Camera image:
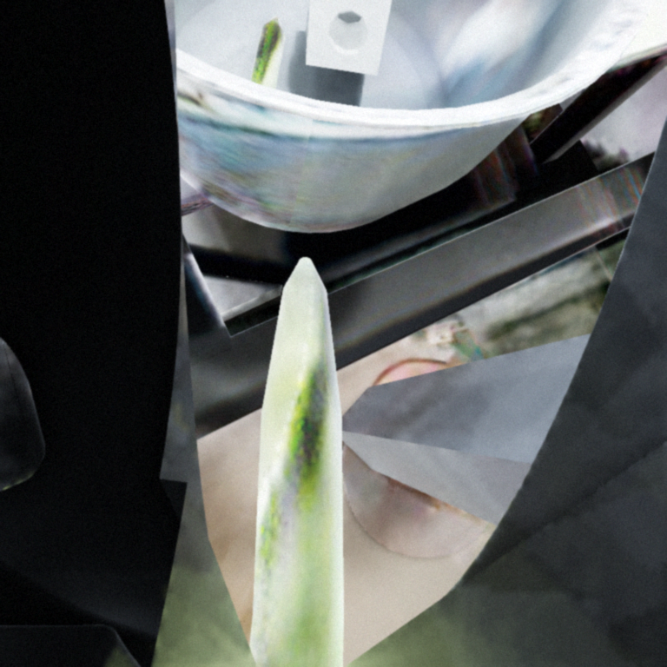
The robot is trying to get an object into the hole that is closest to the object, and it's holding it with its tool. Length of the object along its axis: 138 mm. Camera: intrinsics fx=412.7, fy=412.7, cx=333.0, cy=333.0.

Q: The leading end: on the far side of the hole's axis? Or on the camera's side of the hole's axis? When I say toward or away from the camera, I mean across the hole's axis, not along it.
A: Far side
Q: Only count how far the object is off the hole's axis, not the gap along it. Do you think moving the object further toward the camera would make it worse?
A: No
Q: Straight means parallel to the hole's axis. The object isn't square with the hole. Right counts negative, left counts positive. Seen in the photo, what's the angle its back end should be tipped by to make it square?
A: 4°
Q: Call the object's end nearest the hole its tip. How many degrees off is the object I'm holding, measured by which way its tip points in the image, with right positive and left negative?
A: -4°
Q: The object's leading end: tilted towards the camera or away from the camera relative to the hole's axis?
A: Away
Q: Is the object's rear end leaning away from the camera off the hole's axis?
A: No
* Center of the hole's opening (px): (348, 33)
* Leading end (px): (305, 261)
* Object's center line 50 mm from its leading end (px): (300, 400)
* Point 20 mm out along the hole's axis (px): (346, 54)
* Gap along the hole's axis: 129.7 mm
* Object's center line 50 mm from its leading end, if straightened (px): (288, 401)
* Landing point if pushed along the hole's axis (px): (329, 67)
